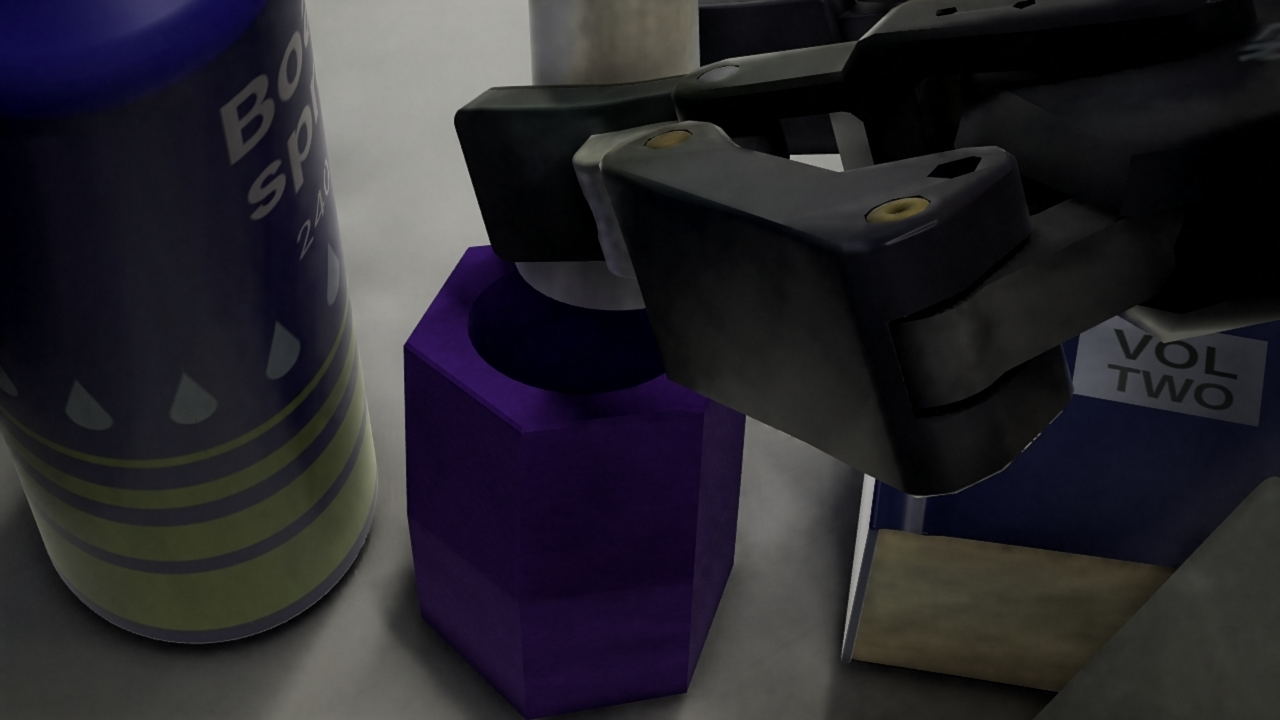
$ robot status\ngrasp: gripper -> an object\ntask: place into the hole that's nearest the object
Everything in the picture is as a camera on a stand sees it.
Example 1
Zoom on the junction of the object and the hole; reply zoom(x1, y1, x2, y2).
zoom(380, 0, 1020, 640)
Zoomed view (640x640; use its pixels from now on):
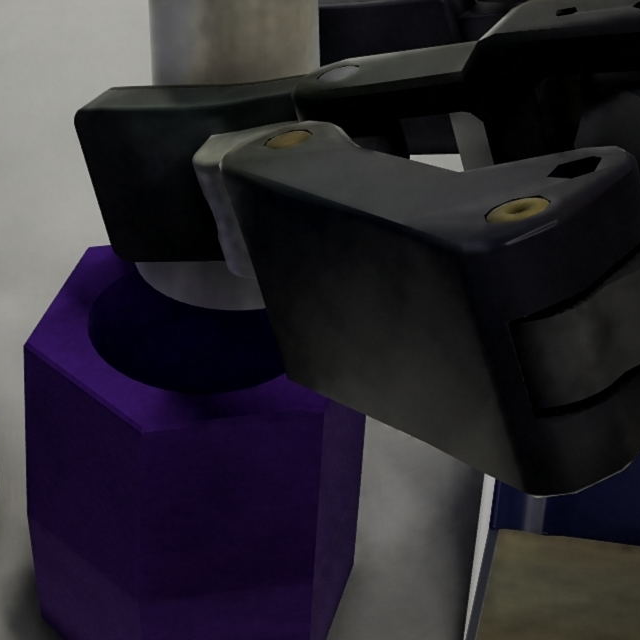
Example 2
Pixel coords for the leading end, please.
[241, 253]
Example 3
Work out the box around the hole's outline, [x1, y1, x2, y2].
[87, 259, 314, 393]
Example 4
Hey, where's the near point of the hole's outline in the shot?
[198, 394]
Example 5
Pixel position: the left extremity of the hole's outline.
[86, 320]
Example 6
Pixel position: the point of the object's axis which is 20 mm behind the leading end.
[237, 123]
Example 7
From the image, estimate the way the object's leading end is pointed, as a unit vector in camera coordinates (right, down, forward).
[0.03, 0.82, 0.57]
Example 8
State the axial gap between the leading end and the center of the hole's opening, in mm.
6.3 mm
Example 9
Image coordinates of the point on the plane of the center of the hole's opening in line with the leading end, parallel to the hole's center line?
[240, 291]
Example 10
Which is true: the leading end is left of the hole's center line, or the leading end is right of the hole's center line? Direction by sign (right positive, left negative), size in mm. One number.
5.1
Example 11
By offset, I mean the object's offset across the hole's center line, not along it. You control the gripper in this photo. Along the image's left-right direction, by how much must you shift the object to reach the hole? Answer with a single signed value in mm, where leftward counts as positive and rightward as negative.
+5.1 mm
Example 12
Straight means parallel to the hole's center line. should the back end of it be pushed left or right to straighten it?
right
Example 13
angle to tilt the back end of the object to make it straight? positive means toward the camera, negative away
+3°
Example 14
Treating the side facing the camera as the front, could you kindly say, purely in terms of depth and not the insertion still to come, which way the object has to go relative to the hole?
Toward the front
